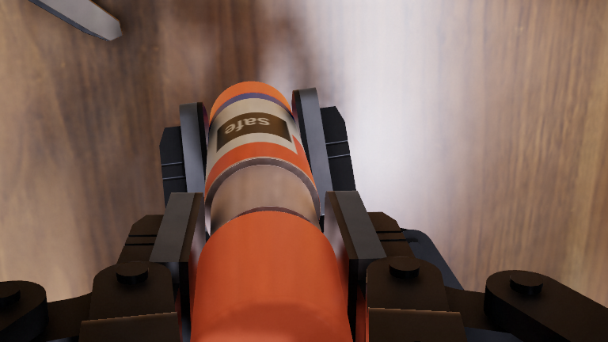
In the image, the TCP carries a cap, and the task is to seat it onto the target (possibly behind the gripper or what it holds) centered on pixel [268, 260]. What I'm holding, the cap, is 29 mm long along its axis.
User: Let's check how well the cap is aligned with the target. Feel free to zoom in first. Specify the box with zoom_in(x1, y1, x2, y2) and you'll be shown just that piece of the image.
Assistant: zoom_in(170, 132, 380, 342)
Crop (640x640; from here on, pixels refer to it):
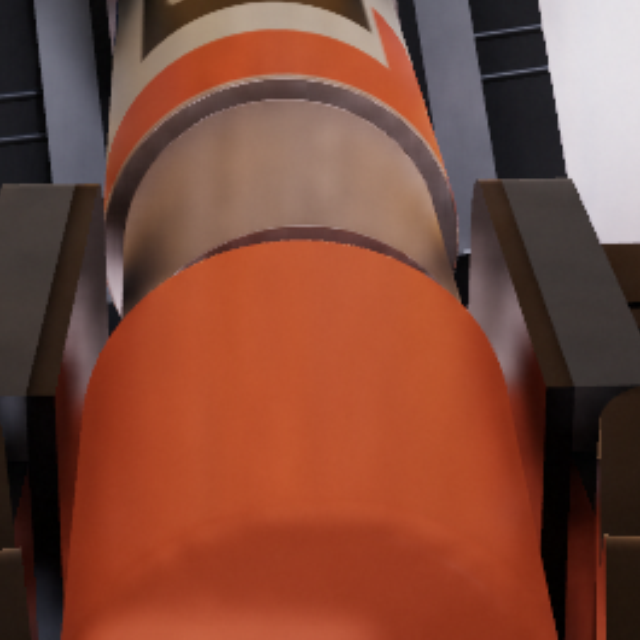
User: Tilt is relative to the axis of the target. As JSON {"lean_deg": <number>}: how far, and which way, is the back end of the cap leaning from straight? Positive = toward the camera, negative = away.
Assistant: {"lean_deg": -3.7}
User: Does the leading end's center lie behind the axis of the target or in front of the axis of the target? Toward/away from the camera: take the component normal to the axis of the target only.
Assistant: In front
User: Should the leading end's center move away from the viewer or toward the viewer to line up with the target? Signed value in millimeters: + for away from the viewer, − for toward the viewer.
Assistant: 0.8
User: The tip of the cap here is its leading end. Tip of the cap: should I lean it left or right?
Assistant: Left.
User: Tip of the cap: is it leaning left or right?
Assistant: Right.
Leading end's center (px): [297, 428]
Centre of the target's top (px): [299, 392]
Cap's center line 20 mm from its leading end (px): [307, 624]
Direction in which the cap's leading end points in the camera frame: [-0.07, -0.42, 0.91]
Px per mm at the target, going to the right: 15.2
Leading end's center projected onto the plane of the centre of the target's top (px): [291, 382]
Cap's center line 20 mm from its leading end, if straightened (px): [317, 603]
